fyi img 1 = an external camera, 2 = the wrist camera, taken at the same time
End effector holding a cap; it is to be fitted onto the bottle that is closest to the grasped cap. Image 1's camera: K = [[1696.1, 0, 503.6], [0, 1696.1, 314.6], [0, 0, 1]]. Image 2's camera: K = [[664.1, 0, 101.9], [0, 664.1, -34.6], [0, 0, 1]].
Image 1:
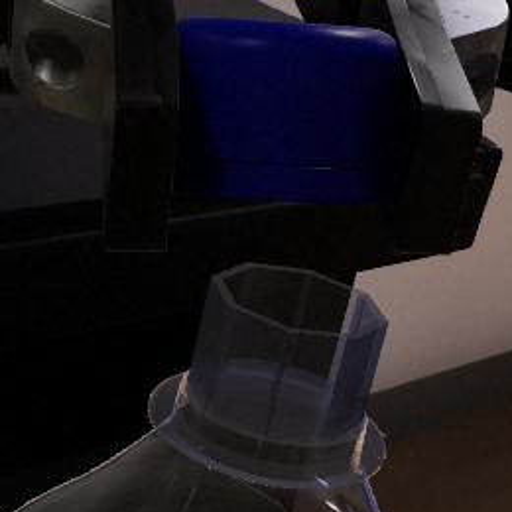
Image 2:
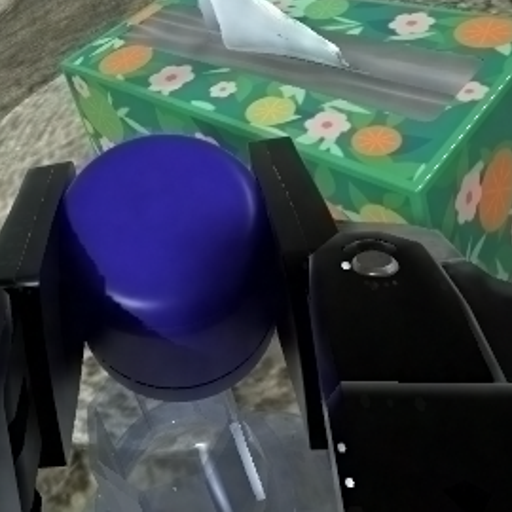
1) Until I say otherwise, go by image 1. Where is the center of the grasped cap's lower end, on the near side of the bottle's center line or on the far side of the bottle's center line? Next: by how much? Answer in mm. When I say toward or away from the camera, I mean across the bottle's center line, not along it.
7.3 mm to the near side

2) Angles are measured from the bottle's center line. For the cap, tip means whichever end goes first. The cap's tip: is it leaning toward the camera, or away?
toward

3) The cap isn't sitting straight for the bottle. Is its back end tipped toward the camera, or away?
Away

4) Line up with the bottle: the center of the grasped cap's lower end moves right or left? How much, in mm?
6.2 mm right

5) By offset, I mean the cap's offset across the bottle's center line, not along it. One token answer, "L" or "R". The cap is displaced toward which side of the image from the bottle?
L

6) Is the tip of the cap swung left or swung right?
It's swung right.

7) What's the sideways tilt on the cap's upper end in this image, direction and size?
Left, 11°
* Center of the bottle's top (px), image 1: (300,298)
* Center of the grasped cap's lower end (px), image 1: (277,190)
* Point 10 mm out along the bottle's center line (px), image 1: (318,229)
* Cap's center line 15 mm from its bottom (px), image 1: (283,69)
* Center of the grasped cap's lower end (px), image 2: (176,293)
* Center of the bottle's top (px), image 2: (158,414)
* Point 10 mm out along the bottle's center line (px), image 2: (138,367)
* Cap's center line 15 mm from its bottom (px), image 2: (163,233)
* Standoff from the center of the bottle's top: 16.0 mm
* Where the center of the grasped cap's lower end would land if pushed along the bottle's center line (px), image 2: (204,369)
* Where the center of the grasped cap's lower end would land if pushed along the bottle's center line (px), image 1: (248,307)

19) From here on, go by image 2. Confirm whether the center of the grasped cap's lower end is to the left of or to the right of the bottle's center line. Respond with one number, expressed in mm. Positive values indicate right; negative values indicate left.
9.0
